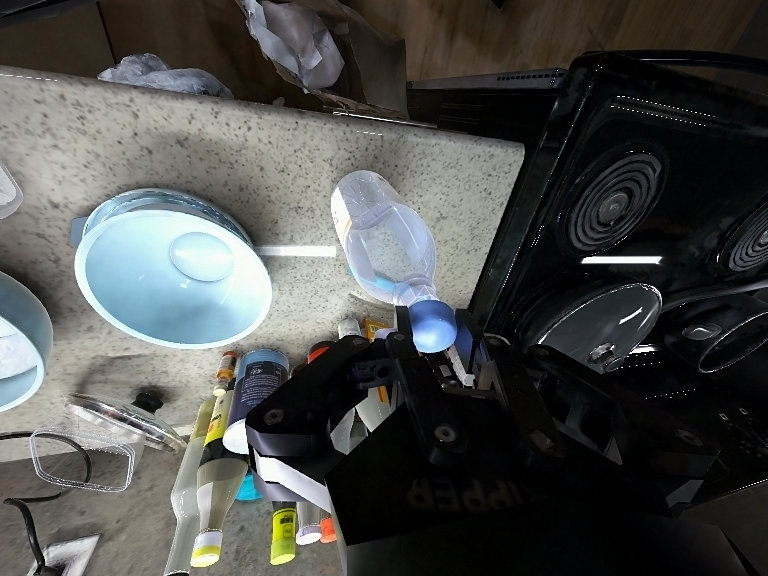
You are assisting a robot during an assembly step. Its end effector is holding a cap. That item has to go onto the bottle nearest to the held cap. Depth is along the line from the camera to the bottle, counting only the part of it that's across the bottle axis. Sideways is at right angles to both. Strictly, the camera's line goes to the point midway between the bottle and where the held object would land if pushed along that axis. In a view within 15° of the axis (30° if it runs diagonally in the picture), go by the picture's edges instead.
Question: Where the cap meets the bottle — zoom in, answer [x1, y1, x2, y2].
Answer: [380, 260, 480, 360]
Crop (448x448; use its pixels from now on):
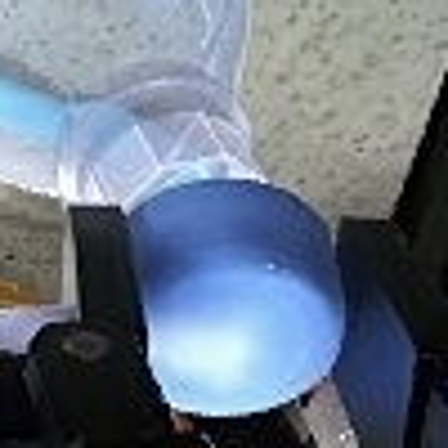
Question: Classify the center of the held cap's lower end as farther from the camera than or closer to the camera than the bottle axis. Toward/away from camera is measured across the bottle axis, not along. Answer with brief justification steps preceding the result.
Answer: Leading end at (217,264), bottle at (189,225)
Gap along the axis ≈ 12.6 mm
Pushed straight on, it lands at (186,209)
Its miss has a component of 14.9 px closer to the camera
Scale that way ≈ 4.82 px/mm
Offset = 14.9 / 4.82 = 3.1 mm
=> closer
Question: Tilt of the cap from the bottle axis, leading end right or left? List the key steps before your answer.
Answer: Leading end at (217,264)
10 mm back along its center line: (225,315)
If it were straight, that would be at (244,312)
The difference has a component of 18.3 px left
At about 7.46 px/mm, that's 18.3 / 7.46 = 2.5 mm
Its back end leans asin(2.5 / 10) = 14° that way, so its leading end points right
=> right
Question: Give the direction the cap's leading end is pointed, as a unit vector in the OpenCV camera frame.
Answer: [0.02, -0.60, 0.80]
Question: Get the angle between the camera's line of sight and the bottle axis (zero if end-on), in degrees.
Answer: 45 degrees
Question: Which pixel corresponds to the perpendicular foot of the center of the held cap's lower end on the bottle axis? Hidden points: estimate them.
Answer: (220,280)
